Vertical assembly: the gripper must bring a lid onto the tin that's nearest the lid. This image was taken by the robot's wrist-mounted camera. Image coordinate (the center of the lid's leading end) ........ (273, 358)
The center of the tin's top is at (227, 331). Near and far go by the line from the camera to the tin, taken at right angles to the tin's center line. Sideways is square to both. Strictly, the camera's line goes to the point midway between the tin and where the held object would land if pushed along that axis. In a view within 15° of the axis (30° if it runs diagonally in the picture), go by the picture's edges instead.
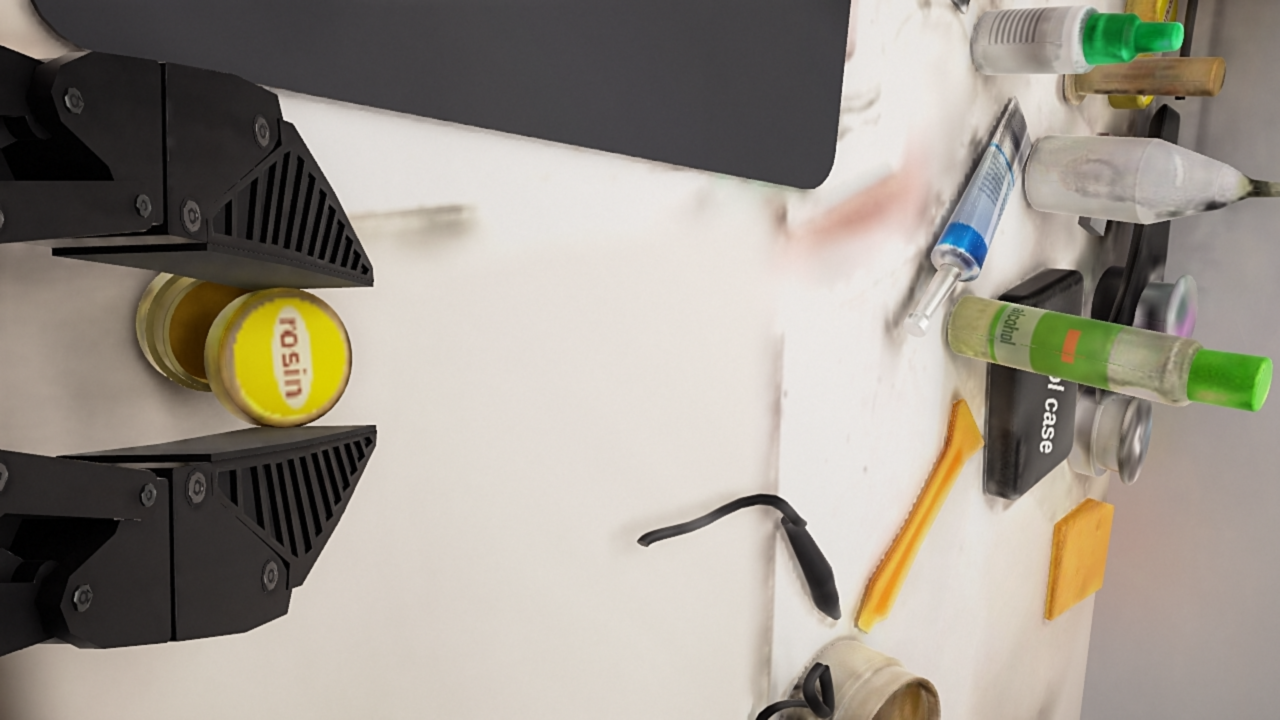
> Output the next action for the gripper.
Swing the lid's back end 13 deg toward the bottom of the picture, pivoting on its leading end. Move the lid 1 mm toward the top of the picture and 7 mm to the near side. Then guide it straight on.
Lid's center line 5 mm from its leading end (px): (284, 357)
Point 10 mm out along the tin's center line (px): (245, 339)
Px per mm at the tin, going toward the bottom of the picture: 4.6
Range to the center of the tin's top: 23.1 cm
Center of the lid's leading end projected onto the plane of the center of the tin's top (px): (254, 349)
